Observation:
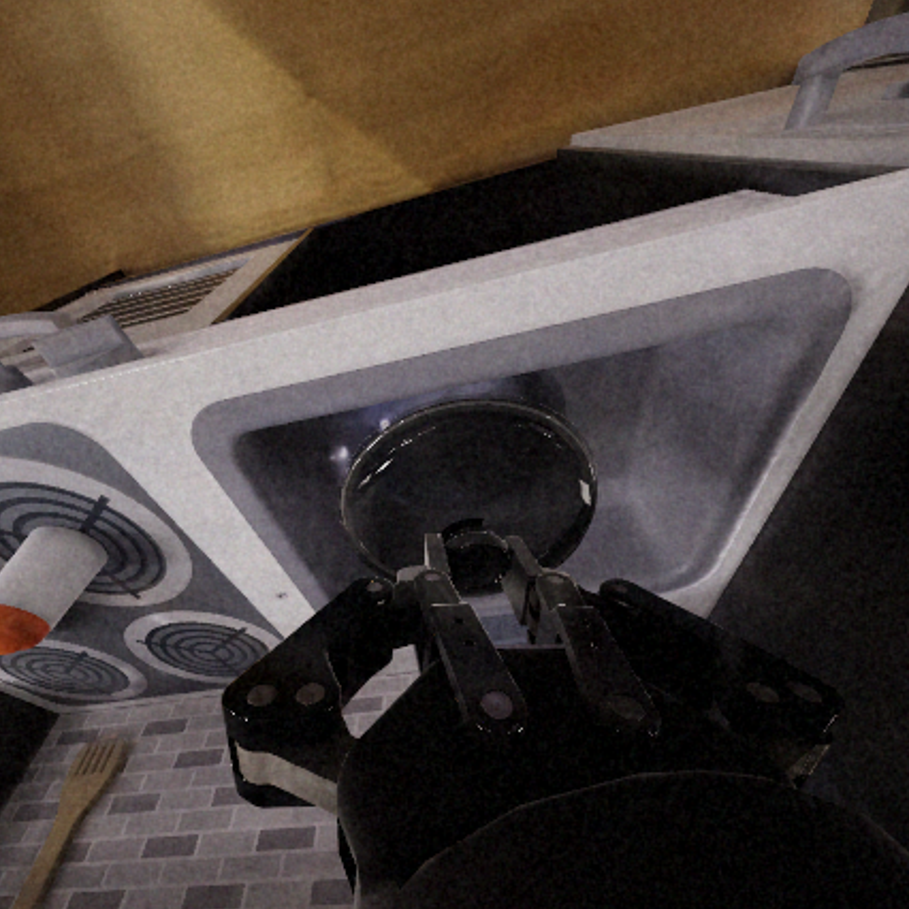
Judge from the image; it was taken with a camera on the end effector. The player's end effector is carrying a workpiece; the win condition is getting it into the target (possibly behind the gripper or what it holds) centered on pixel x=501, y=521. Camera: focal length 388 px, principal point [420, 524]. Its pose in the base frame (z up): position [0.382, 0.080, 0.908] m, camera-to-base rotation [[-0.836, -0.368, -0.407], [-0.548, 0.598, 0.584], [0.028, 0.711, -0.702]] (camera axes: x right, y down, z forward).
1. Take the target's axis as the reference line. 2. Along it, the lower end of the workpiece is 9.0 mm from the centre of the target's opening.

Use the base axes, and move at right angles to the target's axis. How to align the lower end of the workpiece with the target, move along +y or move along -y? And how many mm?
+y, 3 mm
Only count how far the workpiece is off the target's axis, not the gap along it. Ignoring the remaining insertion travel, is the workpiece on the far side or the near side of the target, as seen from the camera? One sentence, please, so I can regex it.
It is on the near side.
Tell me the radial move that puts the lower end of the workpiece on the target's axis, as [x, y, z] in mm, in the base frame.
[-27.9, 3.0, 0.0]
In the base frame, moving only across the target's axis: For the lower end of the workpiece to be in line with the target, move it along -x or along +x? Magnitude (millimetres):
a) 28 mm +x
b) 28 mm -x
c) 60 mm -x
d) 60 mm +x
b
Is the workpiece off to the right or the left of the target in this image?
The left
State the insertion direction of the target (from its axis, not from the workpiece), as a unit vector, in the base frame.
[0.00, 0.00, -1.00]
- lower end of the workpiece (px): [465, 509]
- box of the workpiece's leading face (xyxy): [338, 392, 596, 583]
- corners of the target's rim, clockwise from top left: [220, 437], [816, 309], [689, 578], [348, 625]
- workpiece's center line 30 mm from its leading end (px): [473, 558]
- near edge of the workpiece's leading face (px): [437, 397]
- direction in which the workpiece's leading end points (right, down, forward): [-0.03, -0.71, 0.70]
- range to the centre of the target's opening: 20.9 cm
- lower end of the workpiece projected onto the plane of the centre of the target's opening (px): [463, 497]
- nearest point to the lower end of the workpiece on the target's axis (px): [505, 534]
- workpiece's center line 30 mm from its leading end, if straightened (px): [473, 558]
